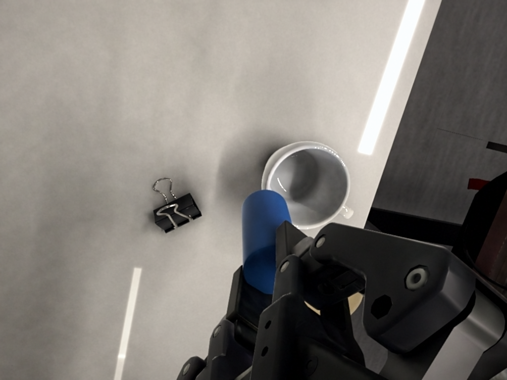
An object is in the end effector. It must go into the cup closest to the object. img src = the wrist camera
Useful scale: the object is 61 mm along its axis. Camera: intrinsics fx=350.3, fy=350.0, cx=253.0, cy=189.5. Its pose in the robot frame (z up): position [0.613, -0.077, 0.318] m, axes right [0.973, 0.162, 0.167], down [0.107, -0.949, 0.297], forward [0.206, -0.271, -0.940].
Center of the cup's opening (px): (308,188)
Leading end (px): (264,210)
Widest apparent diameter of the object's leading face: 46 px
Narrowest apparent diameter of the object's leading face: 40 px
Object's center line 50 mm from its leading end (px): (271,257)
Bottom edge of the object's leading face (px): (264,229)
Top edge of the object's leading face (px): (264,189)
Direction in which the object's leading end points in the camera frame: [-0.04, -0.43, 0.90]
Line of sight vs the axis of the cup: 25°
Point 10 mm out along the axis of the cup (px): (313,193)
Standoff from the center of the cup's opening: 18.2 mm
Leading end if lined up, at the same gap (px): (317,197)
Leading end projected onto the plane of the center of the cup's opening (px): (259,200)
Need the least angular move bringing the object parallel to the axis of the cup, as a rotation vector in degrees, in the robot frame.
[-9, 6, 0]
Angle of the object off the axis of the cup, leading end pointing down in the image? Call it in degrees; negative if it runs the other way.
-8
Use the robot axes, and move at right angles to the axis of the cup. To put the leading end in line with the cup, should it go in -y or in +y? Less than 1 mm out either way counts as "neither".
+y
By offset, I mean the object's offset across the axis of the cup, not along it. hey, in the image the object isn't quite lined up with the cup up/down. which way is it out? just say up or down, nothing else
down
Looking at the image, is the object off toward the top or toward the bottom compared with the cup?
It's off toward the bottom of the image.
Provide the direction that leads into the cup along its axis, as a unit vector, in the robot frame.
[0.00, 0.00, -1.00]
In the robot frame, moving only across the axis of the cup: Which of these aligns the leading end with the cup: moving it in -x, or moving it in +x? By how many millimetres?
+x, 33.2 mm
